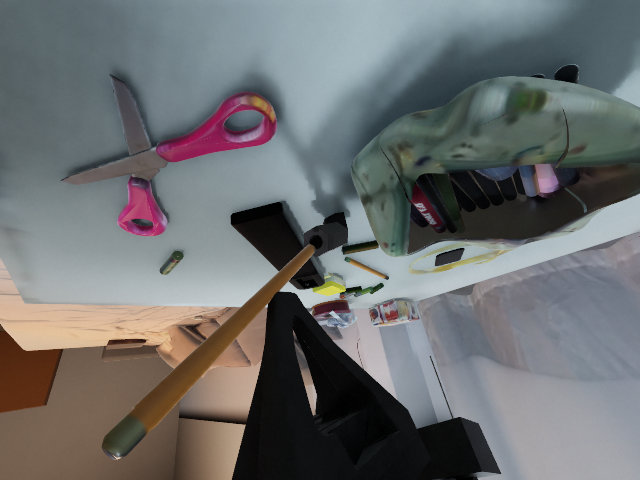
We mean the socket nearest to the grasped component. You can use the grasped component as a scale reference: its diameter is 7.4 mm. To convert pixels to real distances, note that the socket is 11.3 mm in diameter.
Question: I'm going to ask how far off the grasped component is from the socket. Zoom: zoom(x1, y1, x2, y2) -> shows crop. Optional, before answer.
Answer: zoom(270, 220, 370, 320)
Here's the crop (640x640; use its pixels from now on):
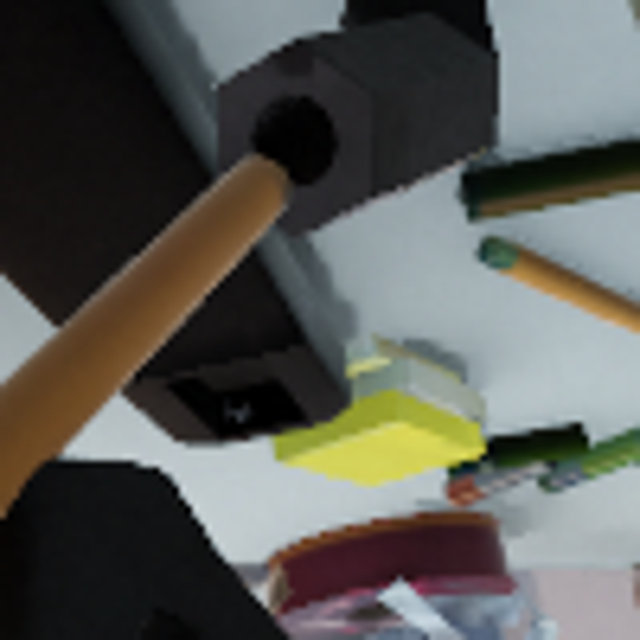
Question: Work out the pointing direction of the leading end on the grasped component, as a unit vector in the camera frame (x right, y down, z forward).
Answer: [0.30, -0.30, 0.91]
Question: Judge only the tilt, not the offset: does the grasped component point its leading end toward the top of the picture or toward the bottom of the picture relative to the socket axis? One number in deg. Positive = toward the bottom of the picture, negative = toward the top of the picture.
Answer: -12
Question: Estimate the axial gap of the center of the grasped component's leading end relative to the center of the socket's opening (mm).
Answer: 11 mm
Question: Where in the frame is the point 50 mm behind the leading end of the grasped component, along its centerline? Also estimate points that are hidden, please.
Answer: (68, 380)
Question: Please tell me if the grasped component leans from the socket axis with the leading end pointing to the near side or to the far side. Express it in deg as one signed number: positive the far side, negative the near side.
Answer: 5
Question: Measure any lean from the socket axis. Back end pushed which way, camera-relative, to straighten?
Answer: Away from the camera.
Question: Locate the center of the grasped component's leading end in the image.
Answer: (263, 183)
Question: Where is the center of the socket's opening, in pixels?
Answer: (293, 140)
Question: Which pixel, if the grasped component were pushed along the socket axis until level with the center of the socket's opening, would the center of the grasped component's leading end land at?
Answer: (305, 168)
